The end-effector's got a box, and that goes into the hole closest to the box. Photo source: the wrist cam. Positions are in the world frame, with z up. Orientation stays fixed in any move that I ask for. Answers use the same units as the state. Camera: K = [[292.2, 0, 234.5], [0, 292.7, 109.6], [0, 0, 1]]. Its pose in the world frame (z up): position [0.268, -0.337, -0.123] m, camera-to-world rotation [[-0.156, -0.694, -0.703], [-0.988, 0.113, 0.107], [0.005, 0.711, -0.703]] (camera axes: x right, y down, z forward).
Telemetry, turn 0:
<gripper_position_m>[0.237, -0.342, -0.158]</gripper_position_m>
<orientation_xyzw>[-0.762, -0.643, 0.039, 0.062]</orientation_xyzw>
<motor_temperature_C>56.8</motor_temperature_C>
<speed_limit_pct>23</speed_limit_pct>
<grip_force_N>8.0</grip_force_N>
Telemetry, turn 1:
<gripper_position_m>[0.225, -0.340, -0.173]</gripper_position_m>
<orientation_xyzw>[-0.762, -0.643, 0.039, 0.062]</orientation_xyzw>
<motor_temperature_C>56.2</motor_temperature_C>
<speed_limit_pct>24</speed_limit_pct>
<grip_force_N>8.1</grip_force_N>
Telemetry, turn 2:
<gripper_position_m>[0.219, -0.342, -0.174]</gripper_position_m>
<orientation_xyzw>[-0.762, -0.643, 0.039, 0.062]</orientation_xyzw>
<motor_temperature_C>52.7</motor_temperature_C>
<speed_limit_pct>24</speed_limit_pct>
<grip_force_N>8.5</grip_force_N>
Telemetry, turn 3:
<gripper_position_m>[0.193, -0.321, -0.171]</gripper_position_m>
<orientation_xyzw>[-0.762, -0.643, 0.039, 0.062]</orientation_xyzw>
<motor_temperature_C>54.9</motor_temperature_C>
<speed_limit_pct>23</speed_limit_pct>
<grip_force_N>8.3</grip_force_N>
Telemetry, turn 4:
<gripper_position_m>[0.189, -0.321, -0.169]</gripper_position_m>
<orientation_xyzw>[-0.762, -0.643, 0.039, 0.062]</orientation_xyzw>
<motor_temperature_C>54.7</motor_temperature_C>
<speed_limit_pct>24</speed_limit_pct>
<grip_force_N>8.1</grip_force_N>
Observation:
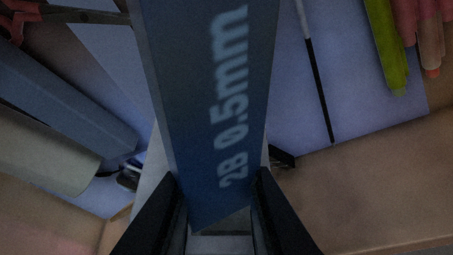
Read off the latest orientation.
[-0.762, -0.643, 0.039, 0.062]
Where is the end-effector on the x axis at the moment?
0.189 m
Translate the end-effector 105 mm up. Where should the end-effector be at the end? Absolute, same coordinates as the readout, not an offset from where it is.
[0.189, -0.321, -0.064]
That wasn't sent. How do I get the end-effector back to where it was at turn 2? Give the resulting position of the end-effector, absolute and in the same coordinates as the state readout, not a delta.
[0.219, -0.342, -0.174]
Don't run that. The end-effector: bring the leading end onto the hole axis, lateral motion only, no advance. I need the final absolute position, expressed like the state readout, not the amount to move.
[0.189, -0.323, -0.170]
